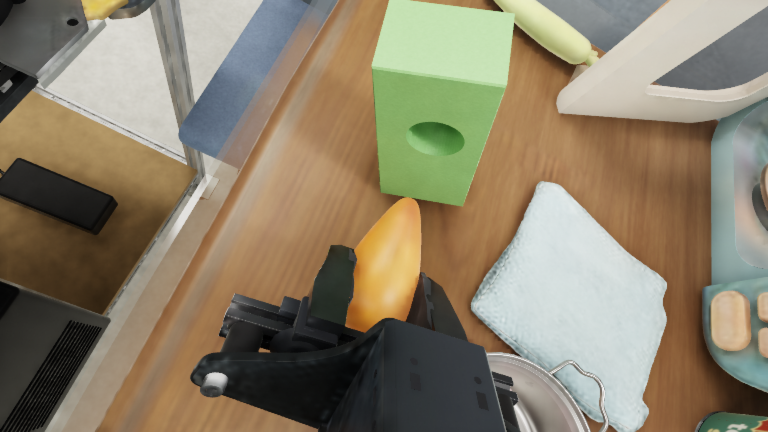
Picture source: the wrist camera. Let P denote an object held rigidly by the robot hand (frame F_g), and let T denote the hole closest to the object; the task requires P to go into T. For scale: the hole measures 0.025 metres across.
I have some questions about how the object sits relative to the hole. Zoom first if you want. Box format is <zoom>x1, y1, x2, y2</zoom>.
<zoom>230, 60, 590, 420</zoom>
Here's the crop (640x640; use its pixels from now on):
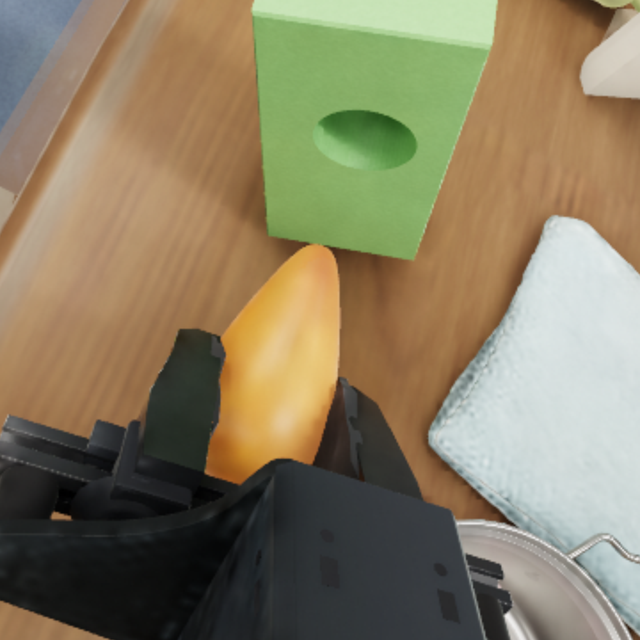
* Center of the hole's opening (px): (364, 141)
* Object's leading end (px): (322, 245)
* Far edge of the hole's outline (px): (358, 169)
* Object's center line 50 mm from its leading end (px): (244, 447)
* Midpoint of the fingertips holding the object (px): (263, 393)
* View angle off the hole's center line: 57 deg
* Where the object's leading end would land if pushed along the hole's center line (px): (339, 156)
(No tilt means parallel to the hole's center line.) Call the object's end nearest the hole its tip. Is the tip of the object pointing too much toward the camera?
Yes
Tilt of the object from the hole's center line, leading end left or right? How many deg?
Right, 10 deg
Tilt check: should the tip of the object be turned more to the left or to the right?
left
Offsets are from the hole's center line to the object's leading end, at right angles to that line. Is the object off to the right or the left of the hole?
It's off to the left.
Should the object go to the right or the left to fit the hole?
It should go to the right.
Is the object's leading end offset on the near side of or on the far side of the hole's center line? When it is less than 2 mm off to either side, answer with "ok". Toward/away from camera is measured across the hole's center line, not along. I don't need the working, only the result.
Far side
